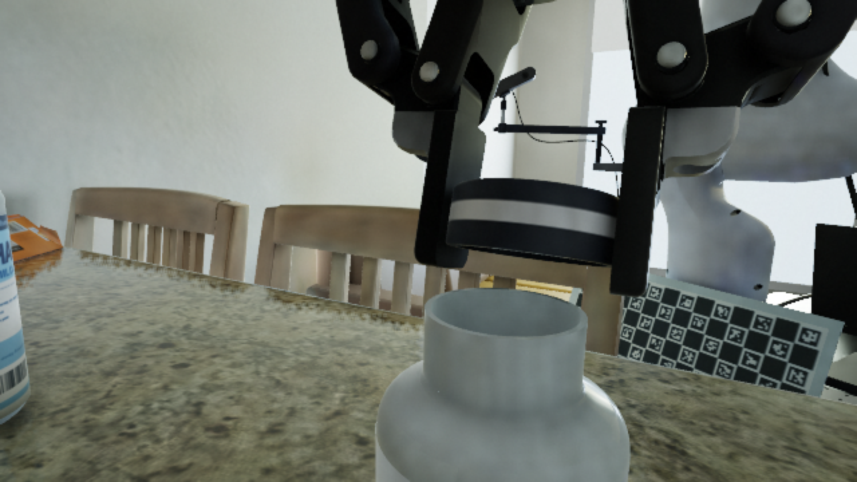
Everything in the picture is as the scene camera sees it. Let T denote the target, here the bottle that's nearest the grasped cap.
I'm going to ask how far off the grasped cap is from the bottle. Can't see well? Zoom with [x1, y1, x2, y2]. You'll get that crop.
[350, 110, 650, 410]
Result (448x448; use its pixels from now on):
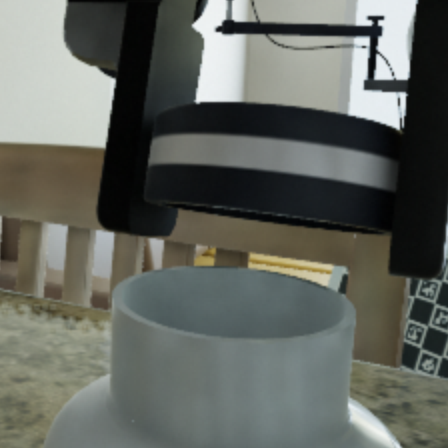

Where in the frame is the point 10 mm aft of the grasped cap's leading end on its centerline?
[276, 155]

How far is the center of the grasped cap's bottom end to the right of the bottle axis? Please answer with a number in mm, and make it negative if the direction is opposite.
4.6

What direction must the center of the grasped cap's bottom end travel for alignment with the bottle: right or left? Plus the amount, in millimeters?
4.6 mm left

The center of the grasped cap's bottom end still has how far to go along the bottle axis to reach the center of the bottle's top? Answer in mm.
7.2 mm

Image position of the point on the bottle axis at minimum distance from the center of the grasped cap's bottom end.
[233, 244]

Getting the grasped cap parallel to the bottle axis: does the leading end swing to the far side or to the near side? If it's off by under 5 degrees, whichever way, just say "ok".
Far side

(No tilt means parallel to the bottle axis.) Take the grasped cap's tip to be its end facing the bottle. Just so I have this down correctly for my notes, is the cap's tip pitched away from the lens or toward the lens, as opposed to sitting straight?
Toward

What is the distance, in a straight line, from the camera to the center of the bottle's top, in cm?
9.3 cm

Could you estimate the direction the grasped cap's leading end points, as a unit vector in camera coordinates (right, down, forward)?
[-0.14, 0.99, -0.04]

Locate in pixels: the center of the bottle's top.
[230, 297]

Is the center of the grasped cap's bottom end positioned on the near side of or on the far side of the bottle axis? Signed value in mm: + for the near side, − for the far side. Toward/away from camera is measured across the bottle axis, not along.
-19.2

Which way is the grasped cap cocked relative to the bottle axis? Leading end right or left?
Left

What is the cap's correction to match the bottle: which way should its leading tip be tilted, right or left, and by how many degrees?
Right, 4 degrees

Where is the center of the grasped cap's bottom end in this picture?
[268, 218]

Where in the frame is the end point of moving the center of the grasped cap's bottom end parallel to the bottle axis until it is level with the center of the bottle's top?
[265, 263]
